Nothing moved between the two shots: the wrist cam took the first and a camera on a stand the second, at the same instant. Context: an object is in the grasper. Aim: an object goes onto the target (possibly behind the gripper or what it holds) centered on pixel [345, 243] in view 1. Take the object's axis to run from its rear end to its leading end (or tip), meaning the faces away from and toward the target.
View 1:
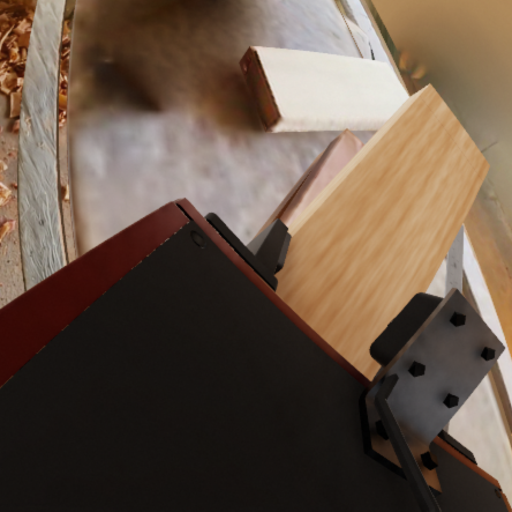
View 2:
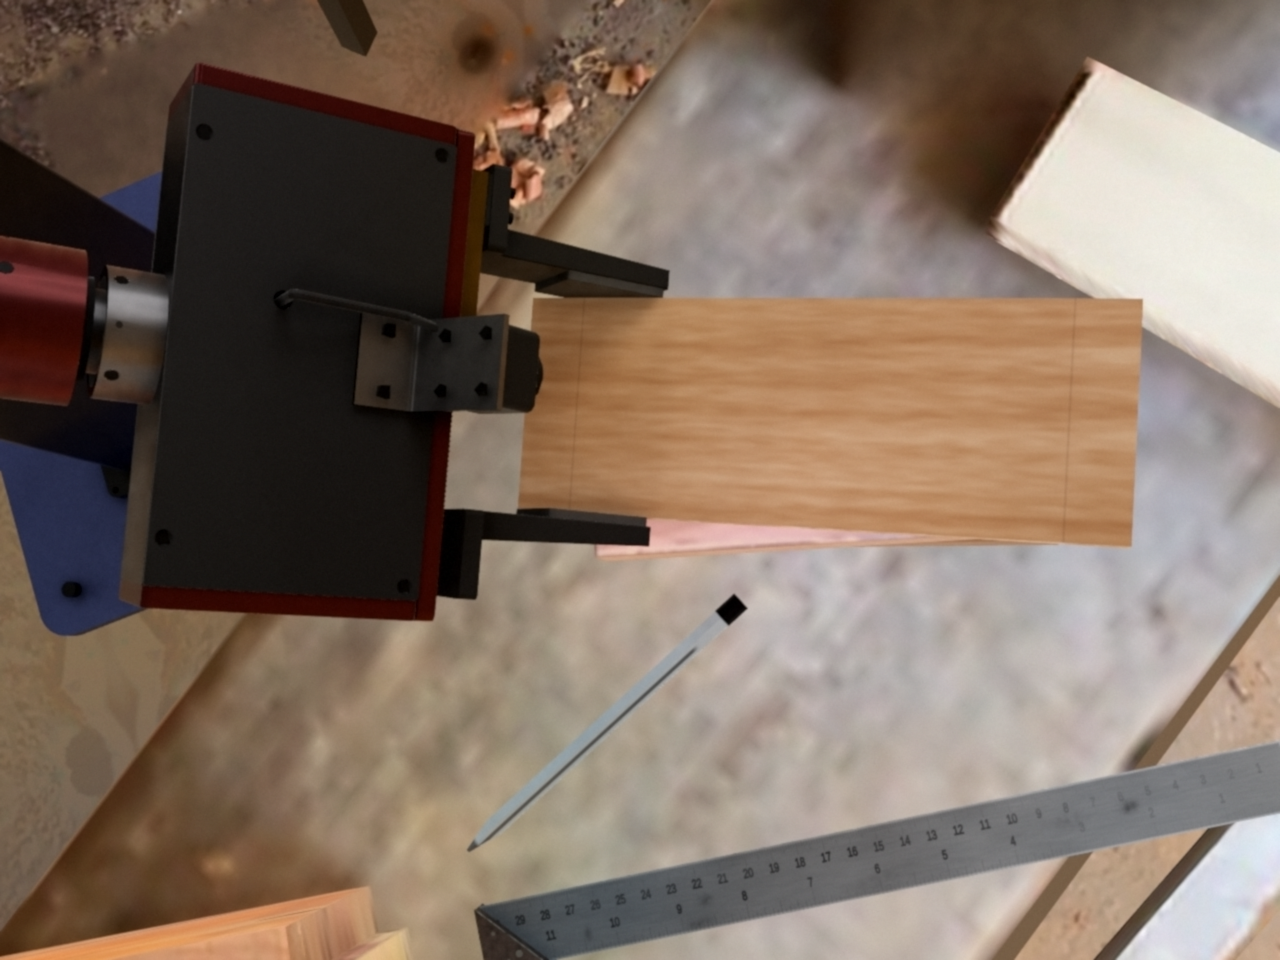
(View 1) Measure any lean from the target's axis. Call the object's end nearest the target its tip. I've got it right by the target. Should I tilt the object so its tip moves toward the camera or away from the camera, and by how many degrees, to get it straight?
Tip toward the camera, 8°
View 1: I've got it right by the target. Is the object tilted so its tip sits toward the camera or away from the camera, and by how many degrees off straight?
Tip away from the camera, 8°
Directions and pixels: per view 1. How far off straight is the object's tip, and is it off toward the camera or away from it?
8°, away from the camera
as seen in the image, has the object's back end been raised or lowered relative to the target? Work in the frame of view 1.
it's been lowered.
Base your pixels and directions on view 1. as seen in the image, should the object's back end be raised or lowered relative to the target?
it should be raised.
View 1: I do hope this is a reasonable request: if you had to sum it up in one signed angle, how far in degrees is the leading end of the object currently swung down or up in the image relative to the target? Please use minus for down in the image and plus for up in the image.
+7°
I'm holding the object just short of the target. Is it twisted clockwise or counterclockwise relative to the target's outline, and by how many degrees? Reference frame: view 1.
Clockwise, 8 degrees.
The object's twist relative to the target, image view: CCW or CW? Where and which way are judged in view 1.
CW
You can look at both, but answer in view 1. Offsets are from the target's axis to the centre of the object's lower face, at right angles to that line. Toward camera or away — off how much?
1 mm toward the camera.
